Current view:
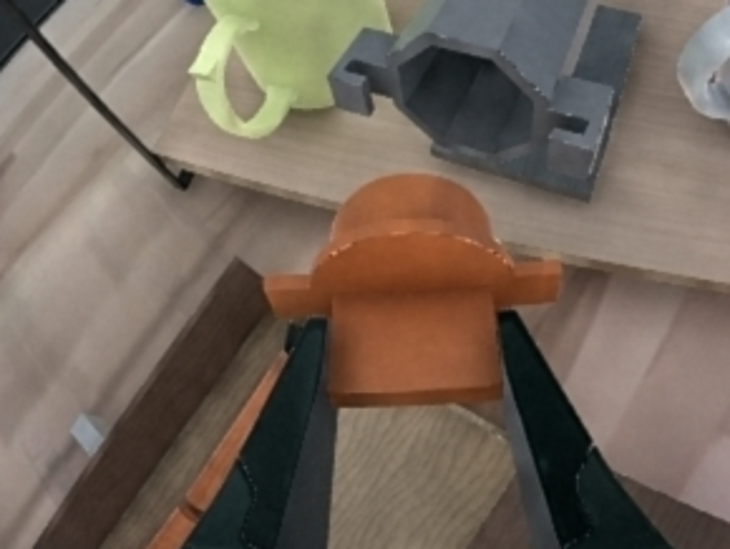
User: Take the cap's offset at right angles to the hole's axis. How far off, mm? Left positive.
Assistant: -2 mm
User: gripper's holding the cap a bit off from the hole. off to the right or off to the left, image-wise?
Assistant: to the right
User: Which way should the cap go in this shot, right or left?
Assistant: It should go left.
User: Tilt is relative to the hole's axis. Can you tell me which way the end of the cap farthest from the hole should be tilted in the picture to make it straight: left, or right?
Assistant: Left
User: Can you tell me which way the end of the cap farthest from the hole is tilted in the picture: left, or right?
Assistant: Right
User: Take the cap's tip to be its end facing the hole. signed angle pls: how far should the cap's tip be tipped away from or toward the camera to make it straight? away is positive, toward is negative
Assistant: -20°
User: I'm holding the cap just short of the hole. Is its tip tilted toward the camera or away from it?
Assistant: Away from the camera.
